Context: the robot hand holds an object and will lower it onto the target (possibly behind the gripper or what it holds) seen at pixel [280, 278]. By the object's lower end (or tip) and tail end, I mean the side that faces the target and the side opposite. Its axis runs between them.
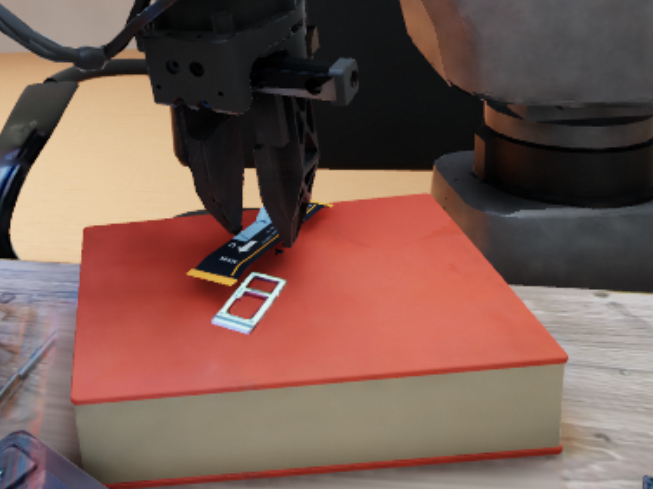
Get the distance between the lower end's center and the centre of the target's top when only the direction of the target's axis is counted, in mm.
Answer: 6.9 mm
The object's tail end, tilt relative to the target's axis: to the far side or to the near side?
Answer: far side
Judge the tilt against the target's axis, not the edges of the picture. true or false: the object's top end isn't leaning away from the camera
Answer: false
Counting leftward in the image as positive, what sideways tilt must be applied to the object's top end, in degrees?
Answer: 2°
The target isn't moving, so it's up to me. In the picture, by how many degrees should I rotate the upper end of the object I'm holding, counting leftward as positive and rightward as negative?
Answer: 2°
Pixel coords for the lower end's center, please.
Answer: [267, 235]
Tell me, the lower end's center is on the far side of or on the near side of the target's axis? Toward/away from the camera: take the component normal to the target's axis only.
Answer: far side
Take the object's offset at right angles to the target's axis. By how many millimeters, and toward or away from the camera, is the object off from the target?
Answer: 20.9 mm away from the camera.
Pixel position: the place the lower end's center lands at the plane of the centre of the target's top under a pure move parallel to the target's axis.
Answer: [268, 250]
